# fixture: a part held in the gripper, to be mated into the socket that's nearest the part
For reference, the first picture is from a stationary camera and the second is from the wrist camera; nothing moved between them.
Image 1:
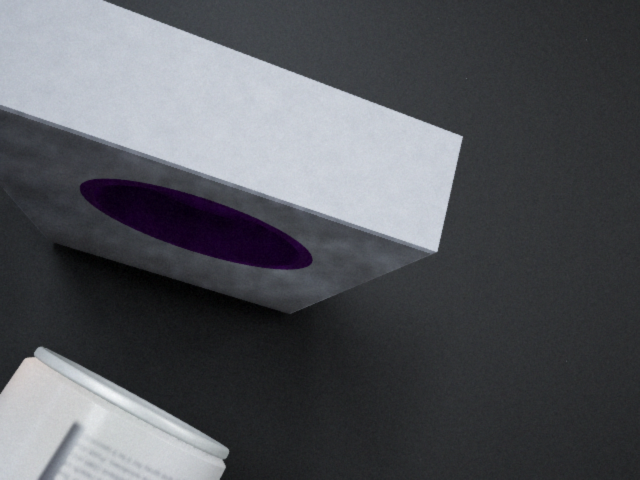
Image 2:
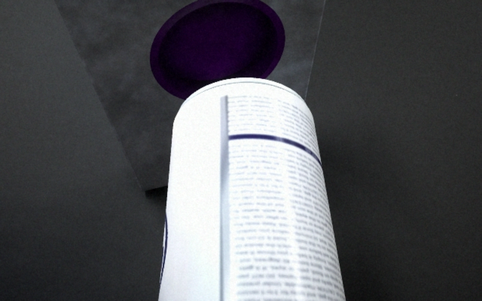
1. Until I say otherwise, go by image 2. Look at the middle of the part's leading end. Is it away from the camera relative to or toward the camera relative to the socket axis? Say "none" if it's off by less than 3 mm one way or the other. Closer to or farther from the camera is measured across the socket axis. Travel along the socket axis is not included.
toward
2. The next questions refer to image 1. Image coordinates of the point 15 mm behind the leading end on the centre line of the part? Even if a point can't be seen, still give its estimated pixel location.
[105, 450]
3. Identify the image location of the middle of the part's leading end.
[137, 398]
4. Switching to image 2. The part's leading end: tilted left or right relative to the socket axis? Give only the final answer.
right
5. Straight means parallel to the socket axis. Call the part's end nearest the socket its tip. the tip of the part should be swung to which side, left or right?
left
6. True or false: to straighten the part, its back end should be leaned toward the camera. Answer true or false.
false
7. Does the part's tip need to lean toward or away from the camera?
It needs to lean toward the camera.
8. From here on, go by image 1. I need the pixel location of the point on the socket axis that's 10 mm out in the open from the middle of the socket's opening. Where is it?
[188, 261]
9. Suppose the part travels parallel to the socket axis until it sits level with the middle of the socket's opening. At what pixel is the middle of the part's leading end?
[195, 224]
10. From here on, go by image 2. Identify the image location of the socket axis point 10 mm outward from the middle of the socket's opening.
[224, 69]
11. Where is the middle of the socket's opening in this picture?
[219, 55]
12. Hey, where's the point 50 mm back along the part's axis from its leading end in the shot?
[248, 232]
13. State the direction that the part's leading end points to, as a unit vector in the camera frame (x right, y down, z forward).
[-0.03, -0.82, 0.58]
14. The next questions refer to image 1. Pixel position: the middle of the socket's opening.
[198, 230]
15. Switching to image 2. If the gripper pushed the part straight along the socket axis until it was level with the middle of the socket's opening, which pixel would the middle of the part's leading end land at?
[216, 46]
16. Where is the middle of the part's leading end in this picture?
[243, 124]
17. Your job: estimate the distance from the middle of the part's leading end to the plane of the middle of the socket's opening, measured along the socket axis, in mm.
51.0 mm
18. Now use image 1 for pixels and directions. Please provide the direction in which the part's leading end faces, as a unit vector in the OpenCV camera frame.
[0.46, -0.83, 0.32]
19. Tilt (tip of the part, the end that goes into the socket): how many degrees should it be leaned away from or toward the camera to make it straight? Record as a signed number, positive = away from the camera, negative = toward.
-2°
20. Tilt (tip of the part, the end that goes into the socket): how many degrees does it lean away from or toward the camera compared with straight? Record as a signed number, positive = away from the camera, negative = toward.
2°
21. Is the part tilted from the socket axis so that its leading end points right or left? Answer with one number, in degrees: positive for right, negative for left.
+13
